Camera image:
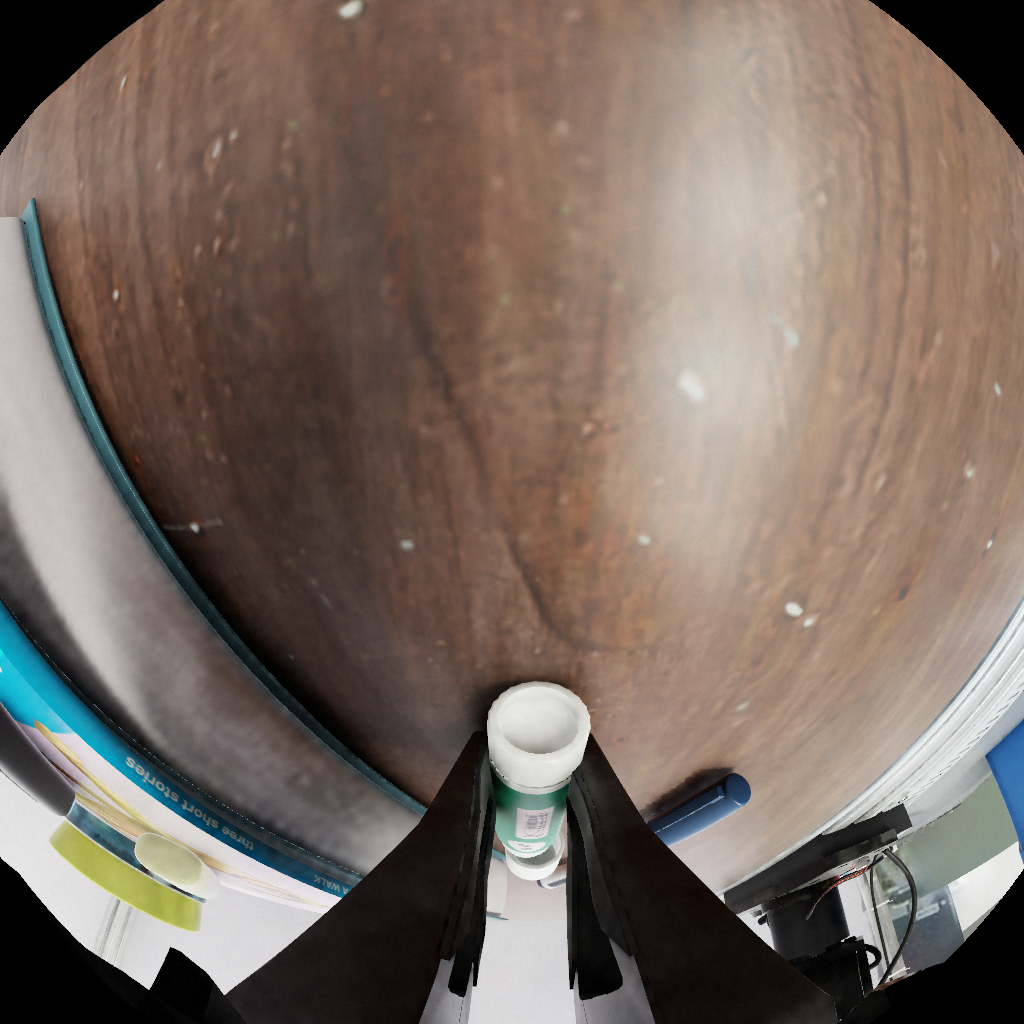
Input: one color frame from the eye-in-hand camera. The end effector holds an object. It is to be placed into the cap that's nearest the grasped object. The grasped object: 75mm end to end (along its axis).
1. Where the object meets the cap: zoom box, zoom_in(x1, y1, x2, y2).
zoom_in(470, 750, 600, 880)
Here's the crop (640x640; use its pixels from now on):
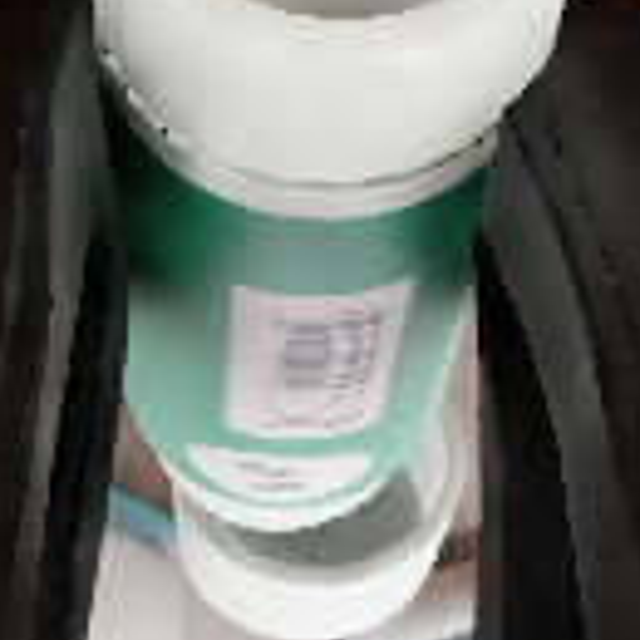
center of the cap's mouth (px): [319, 455]
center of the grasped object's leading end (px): [277, 431]
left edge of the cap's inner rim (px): [192, 442]
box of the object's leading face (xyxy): [161, 332, 392, 533]
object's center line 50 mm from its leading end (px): [311, 129]
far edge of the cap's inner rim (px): [333, 346]
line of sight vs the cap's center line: 16.6 degrees
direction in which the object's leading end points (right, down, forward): [-0.01, 0.87, 0.49]
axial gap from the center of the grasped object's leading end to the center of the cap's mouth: 4.4 mm
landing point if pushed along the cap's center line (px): [275, 449]
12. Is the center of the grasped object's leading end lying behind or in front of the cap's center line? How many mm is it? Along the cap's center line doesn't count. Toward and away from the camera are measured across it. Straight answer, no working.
behind, 0.1 mm
